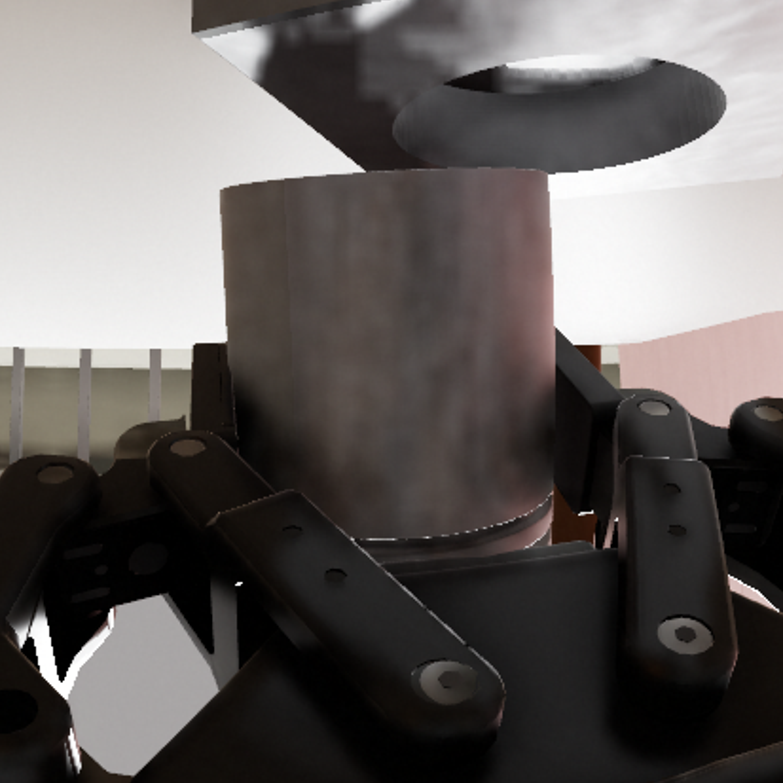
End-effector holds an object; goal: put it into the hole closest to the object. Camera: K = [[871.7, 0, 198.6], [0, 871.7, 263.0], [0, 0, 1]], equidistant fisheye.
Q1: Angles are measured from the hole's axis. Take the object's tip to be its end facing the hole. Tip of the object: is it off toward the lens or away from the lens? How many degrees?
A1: Toward the lens, 13.3°

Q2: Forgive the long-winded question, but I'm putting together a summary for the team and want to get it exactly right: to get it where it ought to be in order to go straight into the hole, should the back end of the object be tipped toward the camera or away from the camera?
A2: Toward

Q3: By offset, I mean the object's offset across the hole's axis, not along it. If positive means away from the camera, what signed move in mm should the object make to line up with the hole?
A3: -1.9 mm

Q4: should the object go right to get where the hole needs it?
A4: yes
